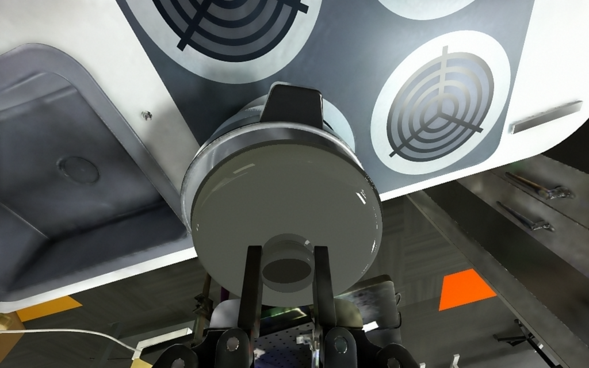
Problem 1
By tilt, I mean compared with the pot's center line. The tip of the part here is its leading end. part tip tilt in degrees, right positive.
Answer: 5.0
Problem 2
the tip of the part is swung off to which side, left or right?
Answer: right
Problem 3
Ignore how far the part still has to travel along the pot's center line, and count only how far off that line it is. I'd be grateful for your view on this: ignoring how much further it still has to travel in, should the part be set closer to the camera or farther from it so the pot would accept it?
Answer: closer
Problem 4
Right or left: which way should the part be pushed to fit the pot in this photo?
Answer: It should be pushed to the left.
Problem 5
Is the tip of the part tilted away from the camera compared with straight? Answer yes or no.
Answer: yes
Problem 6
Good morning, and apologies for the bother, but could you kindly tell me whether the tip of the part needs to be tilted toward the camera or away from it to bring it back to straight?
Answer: Toward
